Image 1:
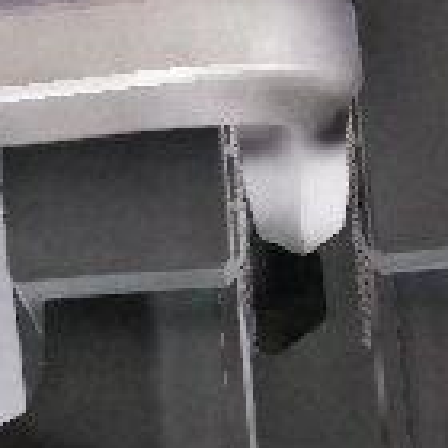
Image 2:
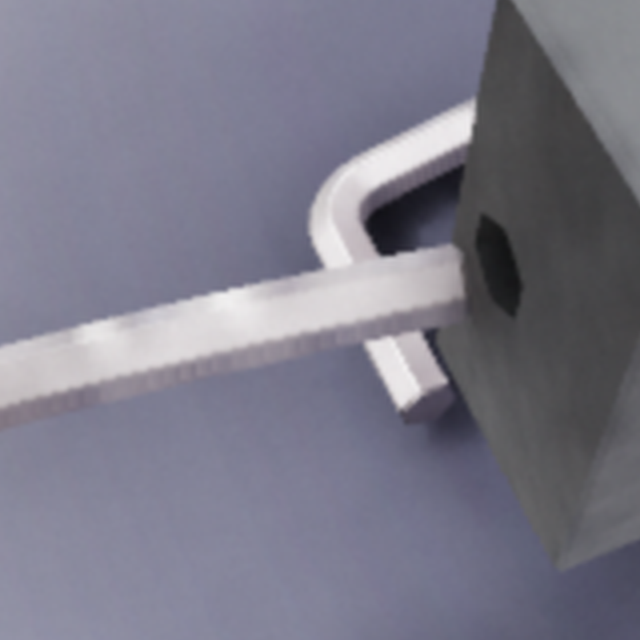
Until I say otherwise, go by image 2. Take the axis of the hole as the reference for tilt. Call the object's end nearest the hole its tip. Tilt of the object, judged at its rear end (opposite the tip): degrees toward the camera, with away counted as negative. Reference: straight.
-11°

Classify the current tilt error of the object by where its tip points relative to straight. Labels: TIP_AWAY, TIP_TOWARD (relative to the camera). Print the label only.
TIP_TOWARD

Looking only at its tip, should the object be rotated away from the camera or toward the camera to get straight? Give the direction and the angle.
Away from the camera, 11°

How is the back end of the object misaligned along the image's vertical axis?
Tilted up

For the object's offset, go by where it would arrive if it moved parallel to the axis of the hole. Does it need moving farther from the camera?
No.

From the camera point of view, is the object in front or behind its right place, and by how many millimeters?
Behind, 5 mm
